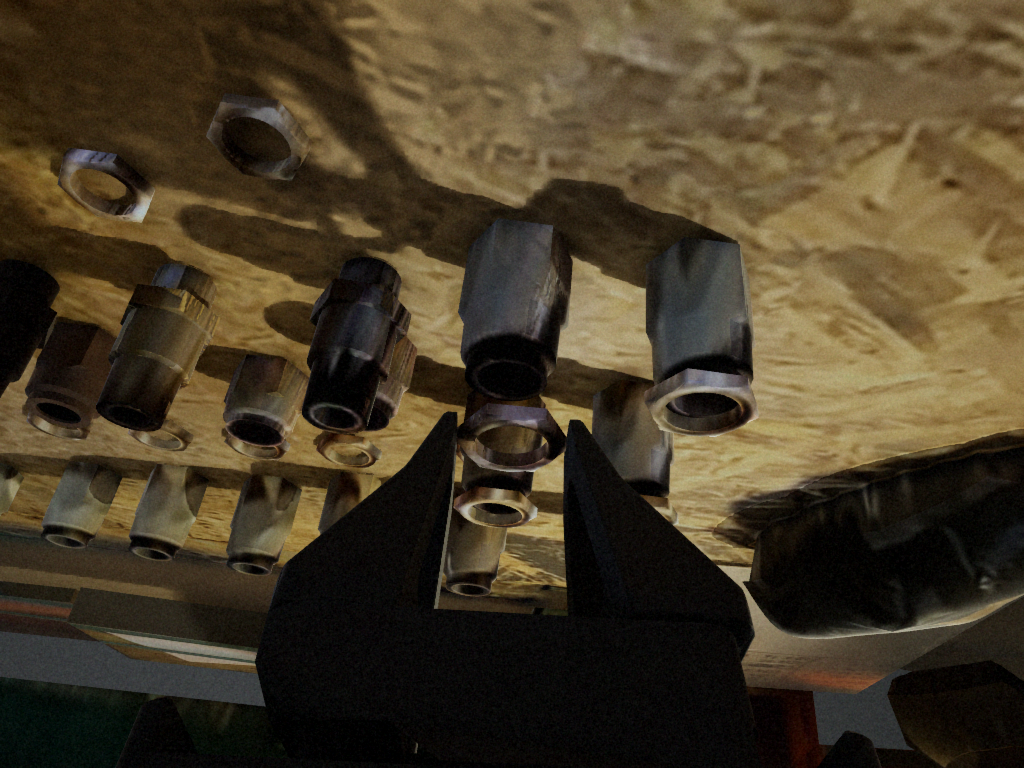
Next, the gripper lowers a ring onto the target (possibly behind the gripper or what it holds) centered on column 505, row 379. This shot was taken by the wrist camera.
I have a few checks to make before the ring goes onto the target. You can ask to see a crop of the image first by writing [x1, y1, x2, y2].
[390, 290, 590, 490]
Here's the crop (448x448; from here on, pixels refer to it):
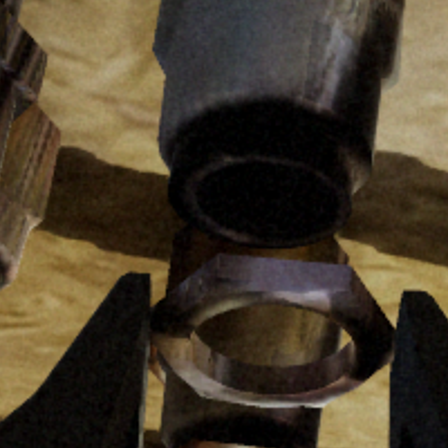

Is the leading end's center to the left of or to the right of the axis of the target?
Right

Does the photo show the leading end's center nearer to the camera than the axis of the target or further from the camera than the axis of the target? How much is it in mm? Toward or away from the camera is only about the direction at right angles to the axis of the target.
Further, 8.5 mm

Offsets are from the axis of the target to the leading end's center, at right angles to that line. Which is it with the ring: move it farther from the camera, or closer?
Move it closer to the camera, 8.5 mm.

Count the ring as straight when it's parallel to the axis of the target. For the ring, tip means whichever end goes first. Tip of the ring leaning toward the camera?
No

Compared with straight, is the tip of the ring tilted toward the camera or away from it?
The tip is tilted 5° away from the camera.
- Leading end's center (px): (273, 322)
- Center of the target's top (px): (259, 201)
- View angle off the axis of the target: 58 degrees
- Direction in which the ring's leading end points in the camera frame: [0.04, -0.80, 0.60]
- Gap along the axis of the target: 10.8 mm
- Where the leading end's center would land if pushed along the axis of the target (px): (282, 242)
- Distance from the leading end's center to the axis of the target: 9.1 mm
